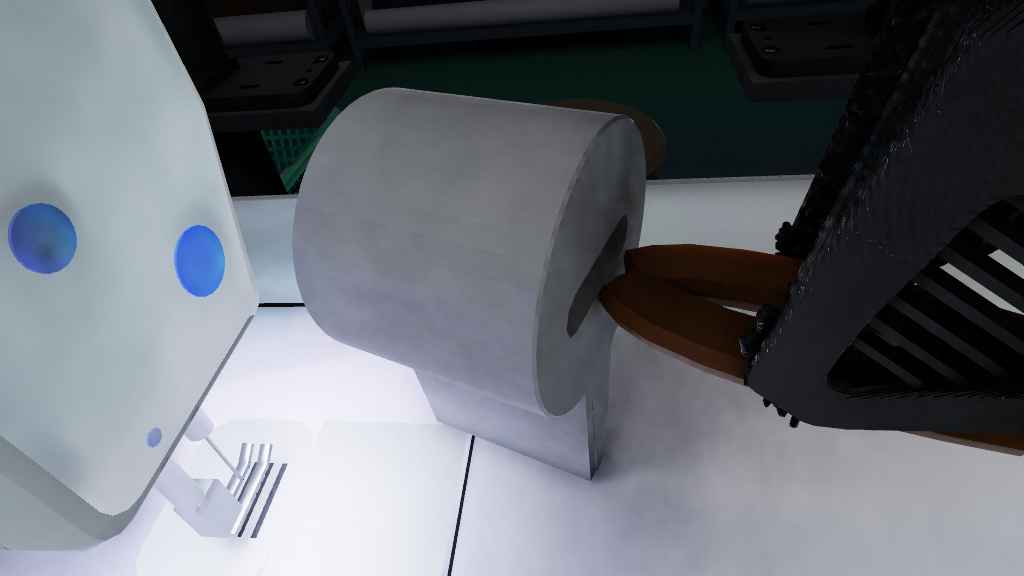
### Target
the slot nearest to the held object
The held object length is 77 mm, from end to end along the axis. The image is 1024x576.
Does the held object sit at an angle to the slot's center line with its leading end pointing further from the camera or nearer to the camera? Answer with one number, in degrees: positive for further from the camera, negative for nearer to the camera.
1
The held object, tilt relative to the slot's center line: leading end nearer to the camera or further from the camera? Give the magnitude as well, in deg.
1 degree further
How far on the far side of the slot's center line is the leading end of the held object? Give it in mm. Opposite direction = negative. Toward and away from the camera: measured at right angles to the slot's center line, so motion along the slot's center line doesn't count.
9
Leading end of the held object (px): (611, 278)
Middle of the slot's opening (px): (600, 272)
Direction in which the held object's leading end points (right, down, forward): [-0.88, -0.25, 0.42]
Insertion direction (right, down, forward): [-0.89, -0.24, 0.40]
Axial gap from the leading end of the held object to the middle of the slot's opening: 1 mm
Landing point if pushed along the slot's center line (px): (609, 277)
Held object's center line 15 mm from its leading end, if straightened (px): (676, 293)
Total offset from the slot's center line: 9 mm
